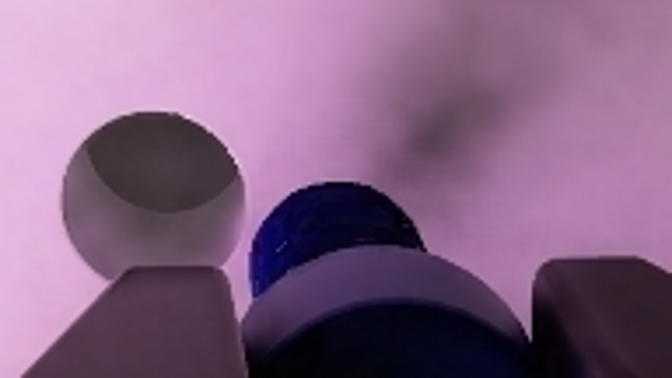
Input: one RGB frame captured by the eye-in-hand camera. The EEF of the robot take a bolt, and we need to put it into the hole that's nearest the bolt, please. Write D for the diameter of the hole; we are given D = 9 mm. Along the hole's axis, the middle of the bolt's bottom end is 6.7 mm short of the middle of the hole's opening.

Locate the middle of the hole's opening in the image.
[154, 202]
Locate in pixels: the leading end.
[336, 265]
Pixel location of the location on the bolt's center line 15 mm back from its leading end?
[363, 360]
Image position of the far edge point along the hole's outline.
[149, 292]
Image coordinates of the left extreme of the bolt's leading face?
[246, 259]
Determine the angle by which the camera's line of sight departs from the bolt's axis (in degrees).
15°
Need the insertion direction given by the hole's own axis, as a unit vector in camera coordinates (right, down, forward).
[0.10, -0.07, 0.99]
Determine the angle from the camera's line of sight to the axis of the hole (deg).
16°
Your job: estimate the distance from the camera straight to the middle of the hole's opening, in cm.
14.0 cm
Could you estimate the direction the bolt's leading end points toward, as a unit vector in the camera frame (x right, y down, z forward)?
[0.05, -0.03, 1.00]
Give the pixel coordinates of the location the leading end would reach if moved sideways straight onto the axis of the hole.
[147, 242]
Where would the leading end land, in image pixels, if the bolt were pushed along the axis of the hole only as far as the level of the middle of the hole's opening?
[333, 224]
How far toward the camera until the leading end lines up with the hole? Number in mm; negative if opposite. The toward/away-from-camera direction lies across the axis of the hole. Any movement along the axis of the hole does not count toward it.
0
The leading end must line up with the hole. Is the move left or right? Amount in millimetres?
left, 9 mm
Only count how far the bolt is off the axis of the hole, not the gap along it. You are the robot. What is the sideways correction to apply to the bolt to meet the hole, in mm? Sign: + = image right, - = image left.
-9 mm
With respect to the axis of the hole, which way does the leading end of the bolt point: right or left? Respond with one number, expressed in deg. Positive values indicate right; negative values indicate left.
-3
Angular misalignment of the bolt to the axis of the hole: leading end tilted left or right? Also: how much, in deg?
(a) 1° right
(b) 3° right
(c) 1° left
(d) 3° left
d
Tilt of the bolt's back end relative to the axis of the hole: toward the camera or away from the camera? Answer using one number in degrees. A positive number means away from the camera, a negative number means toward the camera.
-2
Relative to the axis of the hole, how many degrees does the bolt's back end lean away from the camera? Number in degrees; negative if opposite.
-2
